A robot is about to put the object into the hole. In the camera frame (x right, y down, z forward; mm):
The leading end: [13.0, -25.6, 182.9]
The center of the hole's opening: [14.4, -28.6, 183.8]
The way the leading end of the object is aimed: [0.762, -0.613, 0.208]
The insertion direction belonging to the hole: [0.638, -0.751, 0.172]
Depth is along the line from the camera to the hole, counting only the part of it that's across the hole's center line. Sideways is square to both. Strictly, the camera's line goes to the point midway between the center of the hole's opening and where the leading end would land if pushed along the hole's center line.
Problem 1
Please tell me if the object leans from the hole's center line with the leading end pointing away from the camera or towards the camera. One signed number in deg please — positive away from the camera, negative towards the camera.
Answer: 2
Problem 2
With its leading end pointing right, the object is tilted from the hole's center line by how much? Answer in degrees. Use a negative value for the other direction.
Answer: 11
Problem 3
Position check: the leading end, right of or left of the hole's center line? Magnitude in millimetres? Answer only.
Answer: right, 0.8 mm
